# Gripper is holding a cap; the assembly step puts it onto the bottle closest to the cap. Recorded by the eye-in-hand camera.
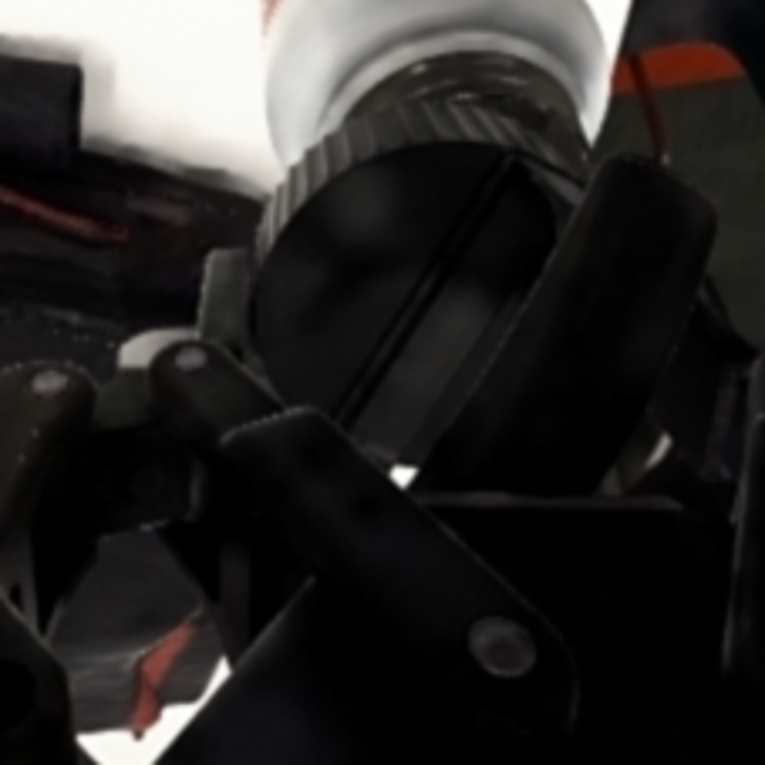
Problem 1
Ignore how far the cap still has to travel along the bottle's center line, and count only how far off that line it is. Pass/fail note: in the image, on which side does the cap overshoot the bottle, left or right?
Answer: Left
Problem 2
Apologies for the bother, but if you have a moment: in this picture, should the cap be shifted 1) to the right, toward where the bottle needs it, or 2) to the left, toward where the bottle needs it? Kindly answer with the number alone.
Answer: 1
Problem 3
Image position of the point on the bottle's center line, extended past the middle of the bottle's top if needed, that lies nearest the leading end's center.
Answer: [492, 267]
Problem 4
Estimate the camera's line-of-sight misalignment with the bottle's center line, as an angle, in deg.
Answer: 44°
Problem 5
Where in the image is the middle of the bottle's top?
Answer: [467, 195]
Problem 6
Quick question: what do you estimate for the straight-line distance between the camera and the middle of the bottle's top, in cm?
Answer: 19.9 cm
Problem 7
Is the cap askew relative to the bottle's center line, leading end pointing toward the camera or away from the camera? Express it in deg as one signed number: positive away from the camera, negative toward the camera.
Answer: 17
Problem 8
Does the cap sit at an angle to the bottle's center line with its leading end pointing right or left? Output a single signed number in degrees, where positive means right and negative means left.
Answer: -3
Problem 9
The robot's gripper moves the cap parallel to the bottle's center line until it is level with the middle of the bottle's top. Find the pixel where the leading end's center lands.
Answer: [403, 183]
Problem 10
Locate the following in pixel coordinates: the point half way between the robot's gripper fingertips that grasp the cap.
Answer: [423, 279]
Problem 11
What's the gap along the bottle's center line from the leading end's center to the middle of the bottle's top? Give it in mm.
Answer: 22.6 mm
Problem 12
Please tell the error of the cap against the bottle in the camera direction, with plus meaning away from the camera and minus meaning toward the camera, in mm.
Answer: -8.7 mm
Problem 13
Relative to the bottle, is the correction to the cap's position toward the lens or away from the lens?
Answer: Away from the lens
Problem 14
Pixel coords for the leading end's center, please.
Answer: [422, 256]
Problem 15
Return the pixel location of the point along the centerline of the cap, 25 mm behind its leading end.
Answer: [446, 325]
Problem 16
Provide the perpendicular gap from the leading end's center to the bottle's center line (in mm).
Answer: 15.8 mm
